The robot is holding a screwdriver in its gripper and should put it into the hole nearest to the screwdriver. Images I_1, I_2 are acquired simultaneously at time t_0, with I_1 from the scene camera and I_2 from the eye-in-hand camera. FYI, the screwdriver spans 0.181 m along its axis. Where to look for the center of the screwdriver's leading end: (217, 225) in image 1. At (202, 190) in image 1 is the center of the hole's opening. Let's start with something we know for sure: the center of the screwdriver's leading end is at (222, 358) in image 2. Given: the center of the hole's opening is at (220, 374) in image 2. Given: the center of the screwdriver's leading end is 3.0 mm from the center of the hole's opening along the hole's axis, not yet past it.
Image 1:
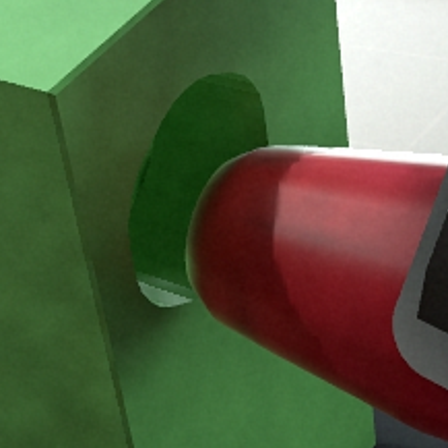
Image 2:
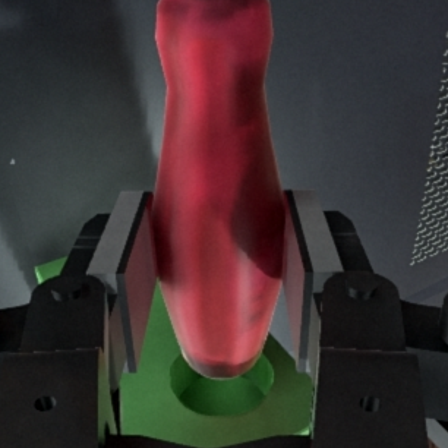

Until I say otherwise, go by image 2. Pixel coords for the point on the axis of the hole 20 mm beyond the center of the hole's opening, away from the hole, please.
(219, 323)

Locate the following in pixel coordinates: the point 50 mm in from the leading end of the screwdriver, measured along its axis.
(218, 207)

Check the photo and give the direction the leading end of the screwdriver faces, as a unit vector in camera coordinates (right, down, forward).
[0.03, 0.82, 0.57]

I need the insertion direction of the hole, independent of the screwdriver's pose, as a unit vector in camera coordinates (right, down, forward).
[0.03, 0.83, 0.56]

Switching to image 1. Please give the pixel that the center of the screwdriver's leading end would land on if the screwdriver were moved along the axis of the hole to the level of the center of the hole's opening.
(195, 218)

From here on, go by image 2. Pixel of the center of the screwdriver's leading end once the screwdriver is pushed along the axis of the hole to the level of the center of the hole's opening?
(222, 365)

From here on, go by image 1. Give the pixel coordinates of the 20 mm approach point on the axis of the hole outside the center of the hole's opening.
(360, 237)

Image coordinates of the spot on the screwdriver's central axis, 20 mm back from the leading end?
(378, 271)
